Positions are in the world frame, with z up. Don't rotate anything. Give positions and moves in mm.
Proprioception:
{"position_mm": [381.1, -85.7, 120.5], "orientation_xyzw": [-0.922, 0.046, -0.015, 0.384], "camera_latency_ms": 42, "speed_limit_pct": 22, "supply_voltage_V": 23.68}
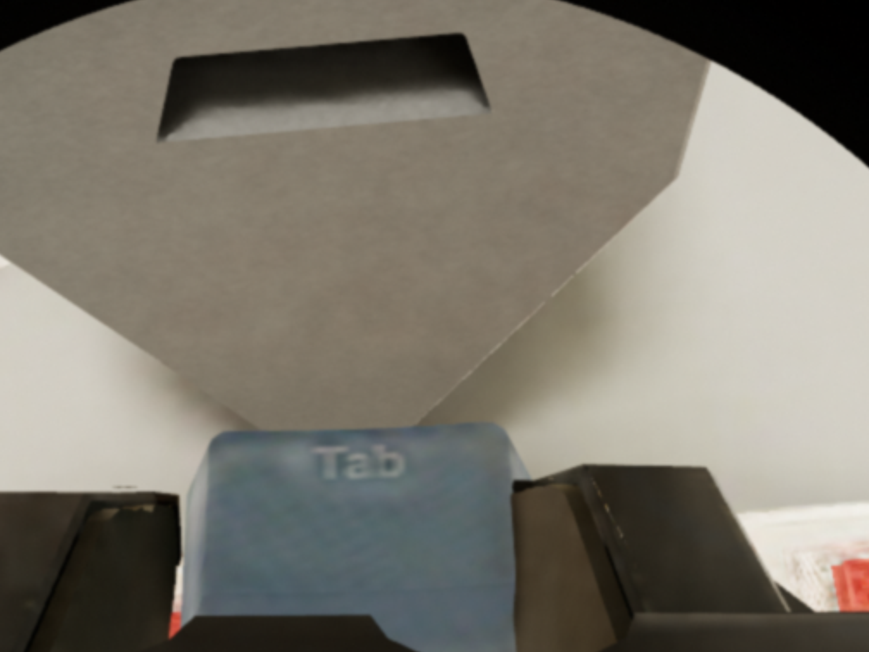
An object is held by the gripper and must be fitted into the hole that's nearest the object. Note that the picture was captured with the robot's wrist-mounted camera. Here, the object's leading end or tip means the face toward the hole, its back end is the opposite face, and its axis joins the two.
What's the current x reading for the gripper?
381.1

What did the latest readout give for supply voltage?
23.68 V
